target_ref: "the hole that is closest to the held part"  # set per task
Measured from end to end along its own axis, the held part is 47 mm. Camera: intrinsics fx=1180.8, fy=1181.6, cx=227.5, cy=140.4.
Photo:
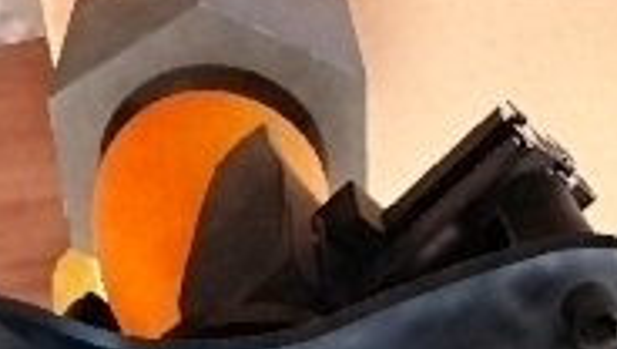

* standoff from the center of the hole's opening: 7 mm
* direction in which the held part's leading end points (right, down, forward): [0.01, -0.36, 0.93]
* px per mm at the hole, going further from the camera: 5.3
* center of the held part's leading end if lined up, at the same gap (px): (212, 188)
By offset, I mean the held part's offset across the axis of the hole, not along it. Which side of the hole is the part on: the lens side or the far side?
the far side
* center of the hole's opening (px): (212, 167)
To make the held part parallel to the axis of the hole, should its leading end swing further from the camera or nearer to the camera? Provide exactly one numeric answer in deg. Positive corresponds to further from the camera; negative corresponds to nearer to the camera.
-7.1
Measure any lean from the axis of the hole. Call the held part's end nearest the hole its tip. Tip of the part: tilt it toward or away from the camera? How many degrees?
Toward, 7.1°
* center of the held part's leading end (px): (211, 196)
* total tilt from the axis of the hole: 7.1 deg
